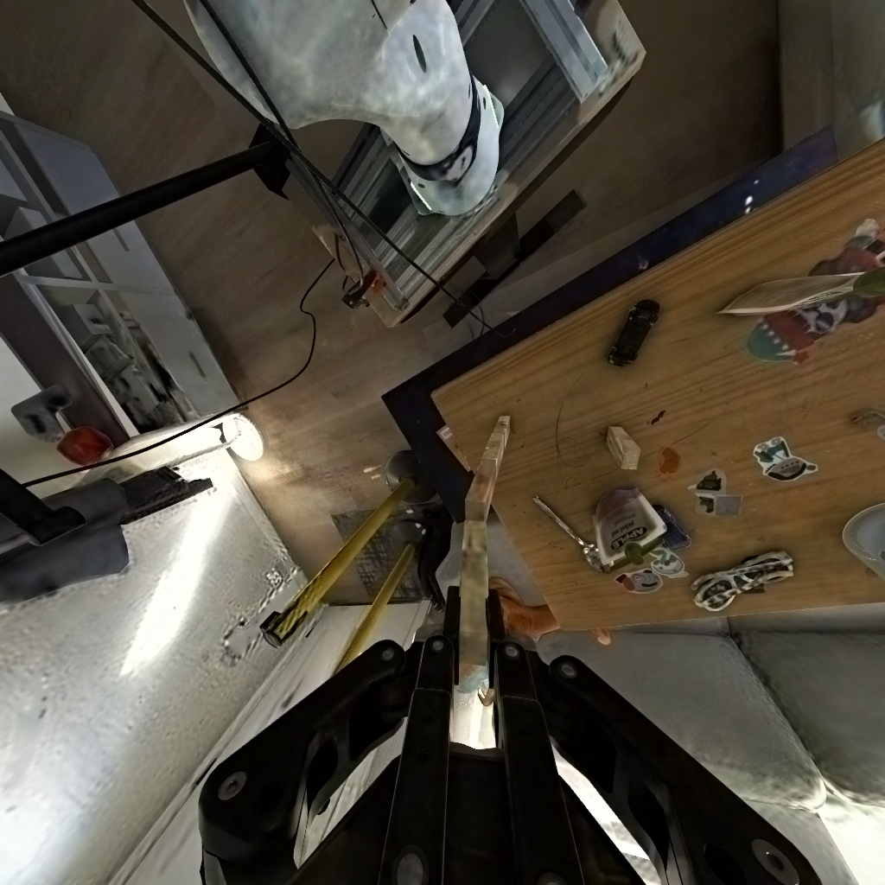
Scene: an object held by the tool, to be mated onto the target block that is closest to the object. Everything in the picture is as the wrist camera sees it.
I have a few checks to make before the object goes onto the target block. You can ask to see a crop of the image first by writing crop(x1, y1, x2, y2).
crop(350, 490, 560, 700)
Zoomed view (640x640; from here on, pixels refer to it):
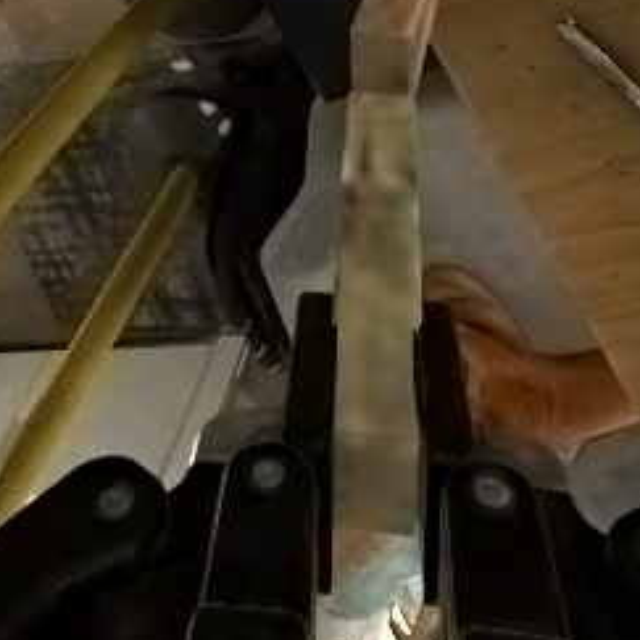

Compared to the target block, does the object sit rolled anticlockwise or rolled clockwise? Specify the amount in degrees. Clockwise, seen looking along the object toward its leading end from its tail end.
3.4 degrees clockwise

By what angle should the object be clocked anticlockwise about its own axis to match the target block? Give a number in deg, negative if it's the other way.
3.4

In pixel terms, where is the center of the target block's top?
(379, 75)

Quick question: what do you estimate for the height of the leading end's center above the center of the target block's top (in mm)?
19

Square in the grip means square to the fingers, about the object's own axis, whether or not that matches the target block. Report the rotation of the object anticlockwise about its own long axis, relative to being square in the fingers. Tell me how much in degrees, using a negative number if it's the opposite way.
-1.5

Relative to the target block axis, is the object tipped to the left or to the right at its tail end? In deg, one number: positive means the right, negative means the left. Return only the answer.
10.7

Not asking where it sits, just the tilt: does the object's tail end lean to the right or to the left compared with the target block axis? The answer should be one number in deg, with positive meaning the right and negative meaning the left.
10.7

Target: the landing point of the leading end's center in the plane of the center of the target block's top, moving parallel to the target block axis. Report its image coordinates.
(392, 86)

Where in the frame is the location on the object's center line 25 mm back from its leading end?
(377, 221)

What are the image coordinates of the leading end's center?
(378, 135)

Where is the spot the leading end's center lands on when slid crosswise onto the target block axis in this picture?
(364, 124)

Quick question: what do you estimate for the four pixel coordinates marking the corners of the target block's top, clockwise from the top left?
(349, 29), (410, 37), (409, 121), (351, 112)

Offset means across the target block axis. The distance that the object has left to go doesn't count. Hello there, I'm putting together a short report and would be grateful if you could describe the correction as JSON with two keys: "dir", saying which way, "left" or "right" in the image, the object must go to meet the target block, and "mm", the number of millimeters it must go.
{"dir": "left", "mm": 4}

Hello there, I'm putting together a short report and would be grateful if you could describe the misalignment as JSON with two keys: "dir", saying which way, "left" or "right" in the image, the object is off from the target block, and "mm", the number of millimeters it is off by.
{"dir": "right", "mm": 4}

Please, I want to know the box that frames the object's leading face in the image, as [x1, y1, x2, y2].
[344, 90, 414, 178]

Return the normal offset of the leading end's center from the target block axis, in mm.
4
